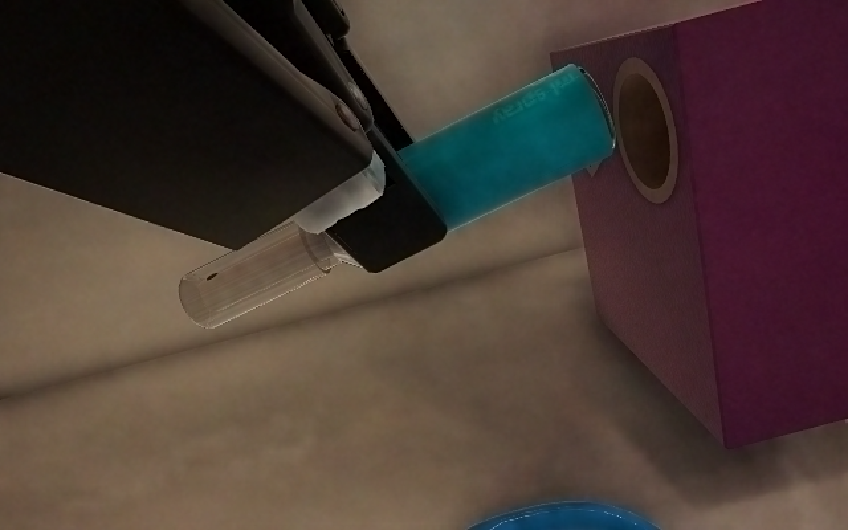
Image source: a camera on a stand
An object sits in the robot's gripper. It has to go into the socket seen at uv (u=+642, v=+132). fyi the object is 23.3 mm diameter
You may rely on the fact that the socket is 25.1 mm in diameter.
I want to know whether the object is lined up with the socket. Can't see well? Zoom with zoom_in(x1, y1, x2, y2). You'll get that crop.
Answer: zoom_in(350, 0, 720, 370)
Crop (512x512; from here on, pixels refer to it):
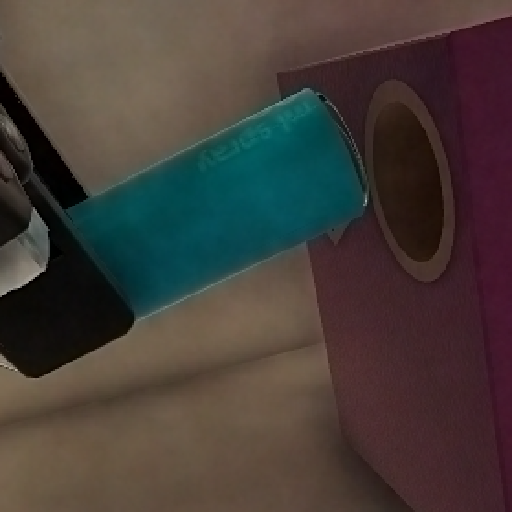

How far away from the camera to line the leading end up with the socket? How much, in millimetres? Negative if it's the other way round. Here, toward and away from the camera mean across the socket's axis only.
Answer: -14.2

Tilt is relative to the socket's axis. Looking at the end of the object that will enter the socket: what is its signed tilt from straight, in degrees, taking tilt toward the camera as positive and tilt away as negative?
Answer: 8°

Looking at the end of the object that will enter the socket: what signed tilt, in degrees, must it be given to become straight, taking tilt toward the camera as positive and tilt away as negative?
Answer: -8°

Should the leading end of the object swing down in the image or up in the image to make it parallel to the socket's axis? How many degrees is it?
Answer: 11 degrees down

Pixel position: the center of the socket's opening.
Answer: x=405, y=183

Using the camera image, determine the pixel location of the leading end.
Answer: x=344, y=147

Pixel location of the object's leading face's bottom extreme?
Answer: x=370, y=206

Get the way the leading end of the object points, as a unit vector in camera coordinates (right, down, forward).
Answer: [0.89, -0.42, -0.16]

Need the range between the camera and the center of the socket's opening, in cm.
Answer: 14.1 cm

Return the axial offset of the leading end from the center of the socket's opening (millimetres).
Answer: 3.3

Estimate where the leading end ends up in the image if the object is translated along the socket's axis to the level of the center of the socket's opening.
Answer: x=363, y=142
